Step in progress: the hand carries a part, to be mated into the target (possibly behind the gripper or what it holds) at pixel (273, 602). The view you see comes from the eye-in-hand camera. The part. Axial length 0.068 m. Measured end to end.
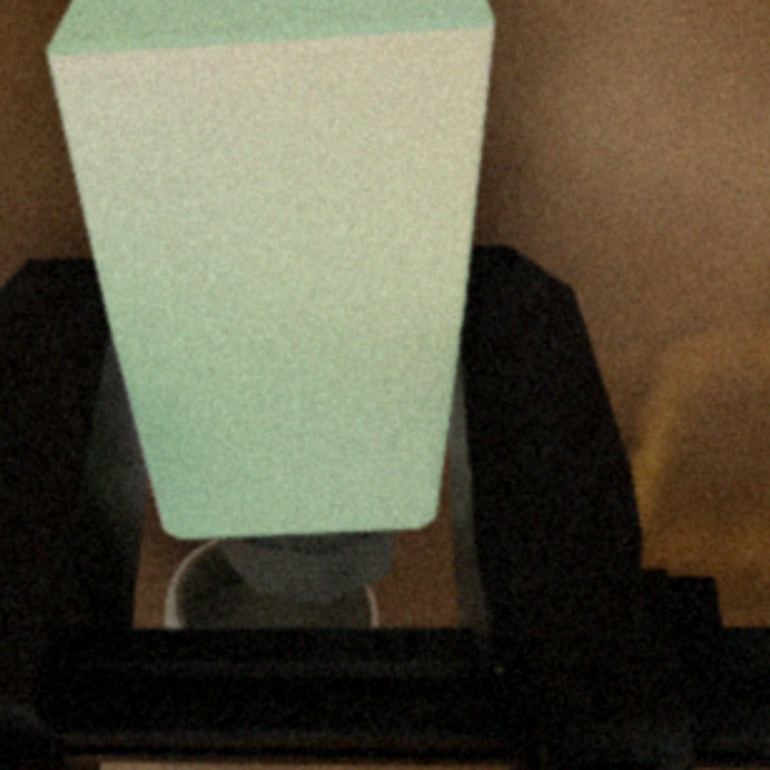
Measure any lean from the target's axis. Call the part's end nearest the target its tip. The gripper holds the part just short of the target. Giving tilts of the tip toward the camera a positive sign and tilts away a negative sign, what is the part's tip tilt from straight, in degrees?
+2.5°
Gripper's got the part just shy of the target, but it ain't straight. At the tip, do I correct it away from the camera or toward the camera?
Away
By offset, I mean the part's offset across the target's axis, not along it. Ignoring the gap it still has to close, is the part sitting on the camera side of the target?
Yes
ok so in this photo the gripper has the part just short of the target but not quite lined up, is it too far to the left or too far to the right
too far to the right
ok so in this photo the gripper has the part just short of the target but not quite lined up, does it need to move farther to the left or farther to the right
farther to the left
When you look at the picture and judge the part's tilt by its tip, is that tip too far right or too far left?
The tip is too far right.
